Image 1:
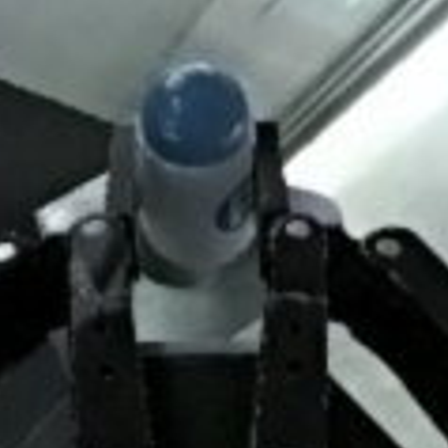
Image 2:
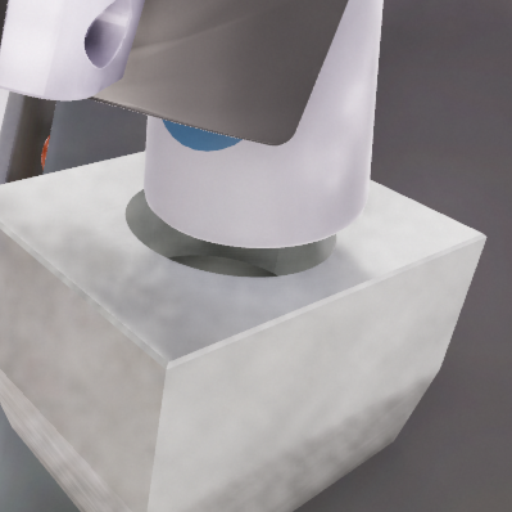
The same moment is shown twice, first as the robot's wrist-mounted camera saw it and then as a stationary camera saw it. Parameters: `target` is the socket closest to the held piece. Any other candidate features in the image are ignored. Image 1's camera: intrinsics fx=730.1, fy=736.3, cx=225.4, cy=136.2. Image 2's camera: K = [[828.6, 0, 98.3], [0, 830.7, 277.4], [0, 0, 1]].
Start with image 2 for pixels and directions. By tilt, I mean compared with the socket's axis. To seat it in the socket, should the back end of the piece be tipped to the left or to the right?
right
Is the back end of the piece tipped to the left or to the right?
left
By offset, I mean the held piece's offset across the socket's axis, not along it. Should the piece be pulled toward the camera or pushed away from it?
pushed
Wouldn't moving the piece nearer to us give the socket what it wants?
No
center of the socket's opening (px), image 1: (184, 237)
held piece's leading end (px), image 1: (200, 218)
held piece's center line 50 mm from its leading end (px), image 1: (195, 111)
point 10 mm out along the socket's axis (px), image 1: (183, 217)
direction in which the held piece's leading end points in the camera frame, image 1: [0.00, 0.62, 0.79]
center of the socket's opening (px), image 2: (229, 221)
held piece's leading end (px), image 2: (252, 202)
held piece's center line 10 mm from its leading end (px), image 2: (256, 143)
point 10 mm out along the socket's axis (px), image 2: (238, 167)
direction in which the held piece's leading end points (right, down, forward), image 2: [0.04, 0.86, 0.51]
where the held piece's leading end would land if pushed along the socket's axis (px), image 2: (246, 236)
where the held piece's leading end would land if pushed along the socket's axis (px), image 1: (200, 231)
